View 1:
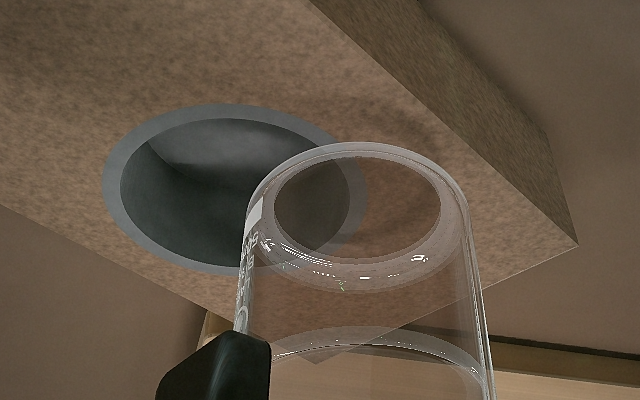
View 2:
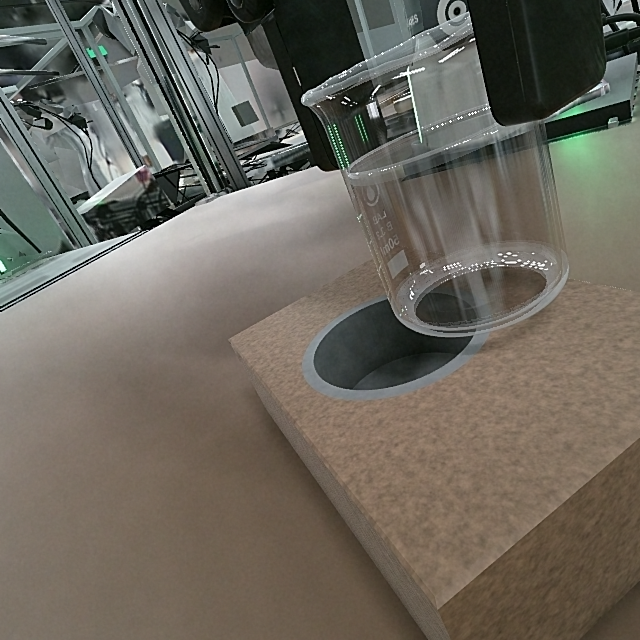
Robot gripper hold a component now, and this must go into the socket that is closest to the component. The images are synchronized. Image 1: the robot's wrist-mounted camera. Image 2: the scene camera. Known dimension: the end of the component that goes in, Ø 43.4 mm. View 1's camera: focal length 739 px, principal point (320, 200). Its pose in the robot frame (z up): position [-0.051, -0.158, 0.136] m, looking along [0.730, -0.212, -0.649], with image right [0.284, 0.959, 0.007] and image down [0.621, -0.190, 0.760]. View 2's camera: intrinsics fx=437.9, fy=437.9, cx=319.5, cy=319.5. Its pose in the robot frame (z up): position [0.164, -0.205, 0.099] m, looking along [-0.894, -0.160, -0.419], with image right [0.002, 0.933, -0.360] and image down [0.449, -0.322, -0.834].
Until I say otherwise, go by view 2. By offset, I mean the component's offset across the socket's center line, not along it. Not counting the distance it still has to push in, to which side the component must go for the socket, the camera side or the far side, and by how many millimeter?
To the far side, 1.6 mm.

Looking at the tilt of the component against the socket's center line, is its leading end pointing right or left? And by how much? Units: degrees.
2° right

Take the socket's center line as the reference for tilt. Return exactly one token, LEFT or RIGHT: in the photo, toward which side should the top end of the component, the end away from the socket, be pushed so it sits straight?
RIGHT

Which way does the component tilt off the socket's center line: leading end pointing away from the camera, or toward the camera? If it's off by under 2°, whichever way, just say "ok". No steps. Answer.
ok
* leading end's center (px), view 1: (357, 208)
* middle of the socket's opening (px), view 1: (236, 201)
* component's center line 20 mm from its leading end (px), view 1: (358, 292)
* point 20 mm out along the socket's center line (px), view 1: (229, 282)
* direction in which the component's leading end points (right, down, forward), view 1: [0.02, -0.75, 0.66]
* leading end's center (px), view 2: (477, 297)
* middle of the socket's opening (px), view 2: (390, 335)
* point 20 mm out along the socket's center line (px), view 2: (368, 273)
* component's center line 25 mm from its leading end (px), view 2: (452, 207)
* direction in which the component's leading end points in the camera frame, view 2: [0.38, 0.83, 0.40]
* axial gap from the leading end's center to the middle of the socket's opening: 4.9 mm
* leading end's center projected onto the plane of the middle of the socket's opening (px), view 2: (481, 313)
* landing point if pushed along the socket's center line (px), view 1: (356, 190)

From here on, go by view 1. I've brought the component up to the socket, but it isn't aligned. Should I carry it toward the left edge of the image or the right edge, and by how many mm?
The left edge, 24.5 mm

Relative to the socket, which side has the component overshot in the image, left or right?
Right

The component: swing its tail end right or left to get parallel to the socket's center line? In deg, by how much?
2° right

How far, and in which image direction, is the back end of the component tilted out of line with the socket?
2° to the left
